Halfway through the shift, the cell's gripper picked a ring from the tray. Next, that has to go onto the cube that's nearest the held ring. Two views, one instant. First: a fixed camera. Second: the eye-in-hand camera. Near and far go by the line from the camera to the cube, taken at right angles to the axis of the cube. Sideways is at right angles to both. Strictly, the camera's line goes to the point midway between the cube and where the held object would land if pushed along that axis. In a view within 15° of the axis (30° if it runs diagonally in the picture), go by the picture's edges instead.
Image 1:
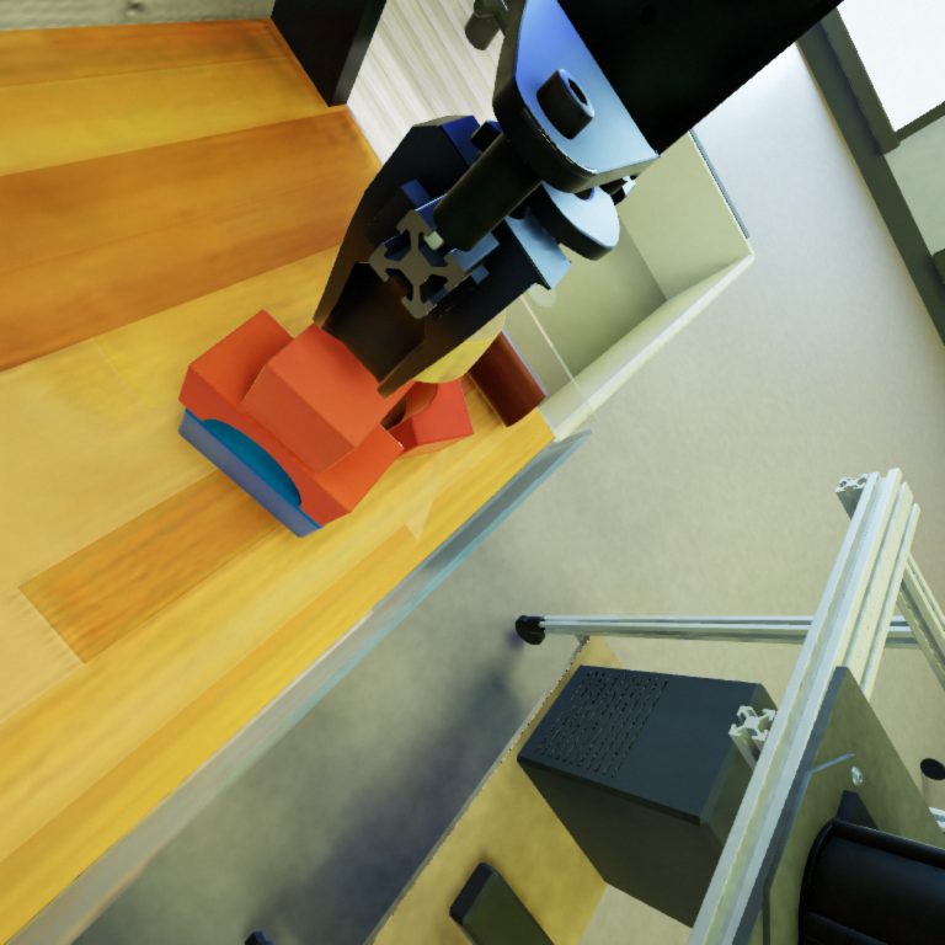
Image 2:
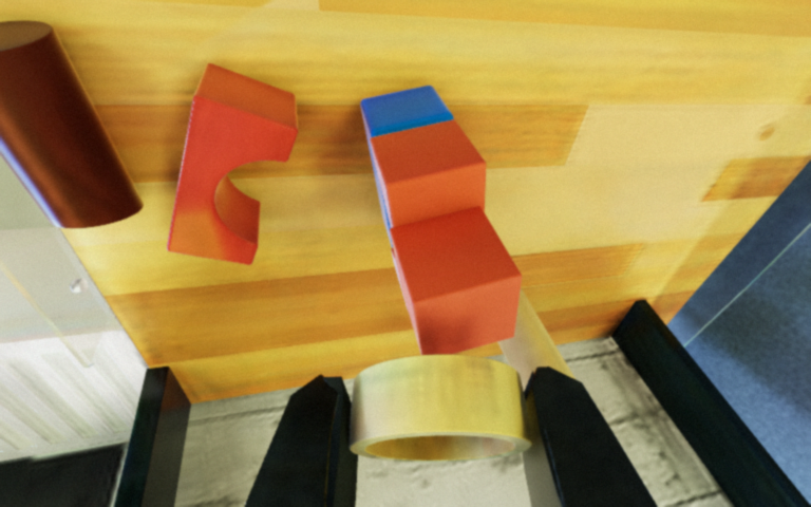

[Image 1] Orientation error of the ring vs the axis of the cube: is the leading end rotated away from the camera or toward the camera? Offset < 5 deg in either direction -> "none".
toward

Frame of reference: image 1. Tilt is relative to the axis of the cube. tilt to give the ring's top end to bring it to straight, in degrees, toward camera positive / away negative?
+14°

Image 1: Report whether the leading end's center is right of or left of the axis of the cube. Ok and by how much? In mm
0 mm

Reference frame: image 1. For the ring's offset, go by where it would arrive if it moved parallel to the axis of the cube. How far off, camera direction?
14 mm too far from the camera.

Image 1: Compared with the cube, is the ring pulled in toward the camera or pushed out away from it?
Pushed out
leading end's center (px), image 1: [404, 317]
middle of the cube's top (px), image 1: [348, 371]
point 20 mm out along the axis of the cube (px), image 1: [380, 338]
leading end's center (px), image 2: [436, 383]
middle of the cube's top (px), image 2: [469, 323]
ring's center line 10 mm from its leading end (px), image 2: [438, 427]
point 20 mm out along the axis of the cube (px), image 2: [498, 389]
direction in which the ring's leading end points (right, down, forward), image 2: [-0.01, -0.82, 0.58]
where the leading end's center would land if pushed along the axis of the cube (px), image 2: [421, 336]
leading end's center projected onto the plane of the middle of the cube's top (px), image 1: [380, 341]

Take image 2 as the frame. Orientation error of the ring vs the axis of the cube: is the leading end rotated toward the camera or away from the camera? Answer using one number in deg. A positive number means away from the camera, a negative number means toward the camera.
-8

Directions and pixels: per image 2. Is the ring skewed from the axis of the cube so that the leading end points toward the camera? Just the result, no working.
yes
